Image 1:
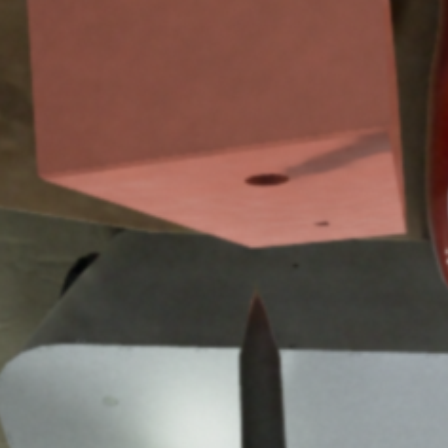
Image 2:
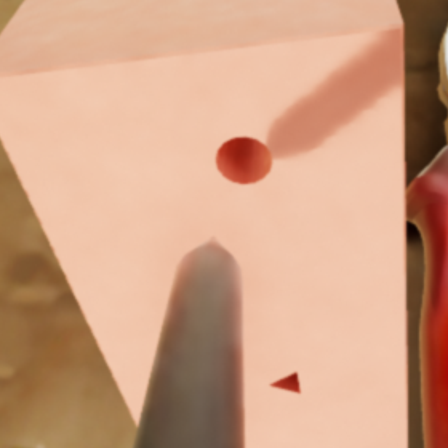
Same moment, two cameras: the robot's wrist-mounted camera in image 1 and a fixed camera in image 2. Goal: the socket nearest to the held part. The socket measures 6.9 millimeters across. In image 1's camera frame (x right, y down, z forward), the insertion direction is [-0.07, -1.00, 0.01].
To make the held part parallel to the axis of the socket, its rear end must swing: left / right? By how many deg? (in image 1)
0°
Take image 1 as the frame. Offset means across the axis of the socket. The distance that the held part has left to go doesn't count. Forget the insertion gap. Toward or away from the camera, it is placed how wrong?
Too much toward the camera
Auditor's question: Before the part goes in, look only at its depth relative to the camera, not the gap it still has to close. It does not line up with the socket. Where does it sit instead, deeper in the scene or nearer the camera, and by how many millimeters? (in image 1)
Nearer the camera, 0.7 mm
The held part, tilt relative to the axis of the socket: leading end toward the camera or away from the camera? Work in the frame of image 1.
Away
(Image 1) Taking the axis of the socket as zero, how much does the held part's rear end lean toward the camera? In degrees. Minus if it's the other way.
22
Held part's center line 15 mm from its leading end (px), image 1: (260, 377)
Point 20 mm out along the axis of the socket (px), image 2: (236, 273)
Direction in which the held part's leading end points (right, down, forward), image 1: [-0.09, -0.92, 0.38]
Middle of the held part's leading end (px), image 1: (255, 281)
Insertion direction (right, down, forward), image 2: [-0.01, -0.67, 0.74]
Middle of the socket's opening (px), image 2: (244, 161)
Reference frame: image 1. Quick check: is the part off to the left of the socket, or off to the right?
It's off to the left.
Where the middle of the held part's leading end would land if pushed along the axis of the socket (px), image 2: (222, 153)
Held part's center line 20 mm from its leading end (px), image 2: (205, 318)
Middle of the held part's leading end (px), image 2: (213, 235)
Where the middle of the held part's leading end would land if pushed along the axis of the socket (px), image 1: (249, 179)
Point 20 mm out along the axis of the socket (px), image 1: (275, 309)
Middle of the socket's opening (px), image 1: (267, 180)
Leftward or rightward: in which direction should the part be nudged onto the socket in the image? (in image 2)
Rightward
